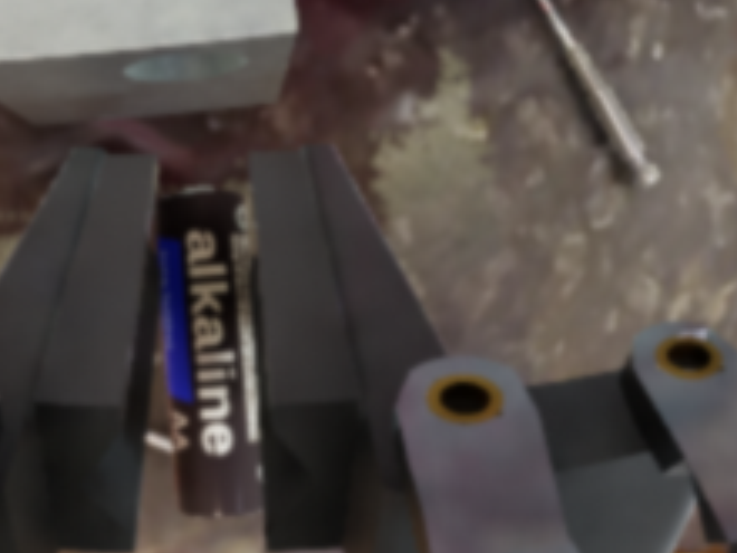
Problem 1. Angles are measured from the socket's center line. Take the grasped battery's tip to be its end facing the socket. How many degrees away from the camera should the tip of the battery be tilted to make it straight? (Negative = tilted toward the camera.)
-5°
